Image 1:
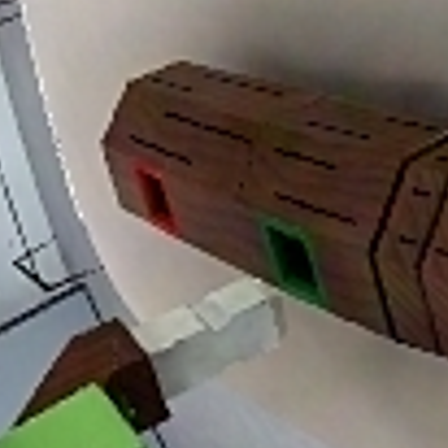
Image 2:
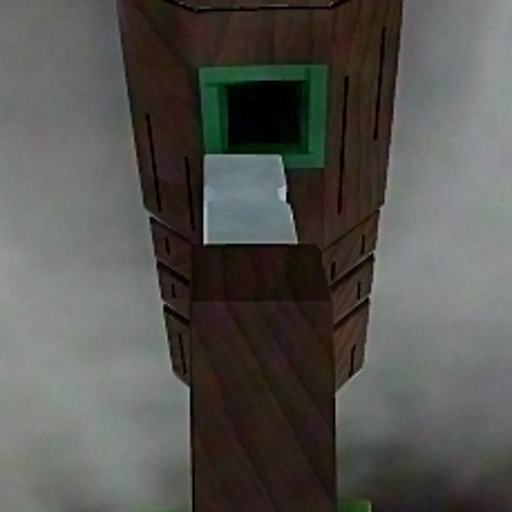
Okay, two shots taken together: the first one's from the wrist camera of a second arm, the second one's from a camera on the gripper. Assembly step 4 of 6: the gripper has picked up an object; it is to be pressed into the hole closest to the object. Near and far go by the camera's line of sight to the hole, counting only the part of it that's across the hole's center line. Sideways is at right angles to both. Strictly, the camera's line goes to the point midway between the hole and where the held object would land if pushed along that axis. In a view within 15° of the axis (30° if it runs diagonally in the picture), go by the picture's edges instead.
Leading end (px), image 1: (275, 305)
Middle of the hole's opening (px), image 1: (292, 262)
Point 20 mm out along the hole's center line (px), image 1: (225, 302)
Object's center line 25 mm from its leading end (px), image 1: (180, 350)
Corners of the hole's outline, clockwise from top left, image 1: (267, 227), (302, 242), (319, 297), (283, 281)
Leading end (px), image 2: (240, 177)
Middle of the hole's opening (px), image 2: (264, 119)
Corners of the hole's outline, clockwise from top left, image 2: (220, 85), (306, 82), (305, 152), (224, 154)
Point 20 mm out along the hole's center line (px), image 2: (268, 188)
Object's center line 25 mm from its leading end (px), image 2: (248, 262)
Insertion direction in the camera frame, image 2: [-0.04, -0.77, 0.63]
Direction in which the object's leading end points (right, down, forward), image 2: [-0.08, -0.68, 0.73]
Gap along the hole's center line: 10.4 mm
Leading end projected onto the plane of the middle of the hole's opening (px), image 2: (240, 143)
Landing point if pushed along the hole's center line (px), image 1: (309, 284)
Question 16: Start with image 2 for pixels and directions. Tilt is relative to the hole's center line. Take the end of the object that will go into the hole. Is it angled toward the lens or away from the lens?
Away from the lens
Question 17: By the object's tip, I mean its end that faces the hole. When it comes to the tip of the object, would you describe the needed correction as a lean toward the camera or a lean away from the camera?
Toward
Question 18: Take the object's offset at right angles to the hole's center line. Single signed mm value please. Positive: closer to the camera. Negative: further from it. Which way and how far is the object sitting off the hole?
-4.7
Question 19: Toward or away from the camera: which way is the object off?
Away from the camera
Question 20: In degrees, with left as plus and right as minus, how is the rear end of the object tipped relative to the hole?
-2.2°
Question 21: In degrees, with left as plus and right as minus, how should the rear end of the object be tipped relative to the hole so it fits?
+2.2°
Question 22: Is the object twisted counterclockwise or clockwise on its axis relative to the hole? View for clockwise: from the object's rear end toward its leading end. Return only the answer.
Clockwise
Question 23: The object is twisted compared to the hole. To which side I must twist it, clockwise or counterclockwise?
Counterclockwise
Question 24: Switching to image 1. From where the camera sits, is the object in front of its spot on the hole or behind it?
in front
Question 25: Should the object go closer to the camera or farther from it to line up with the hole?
Farther
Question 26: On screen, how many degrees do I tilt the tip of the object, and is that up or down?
5.8°, up
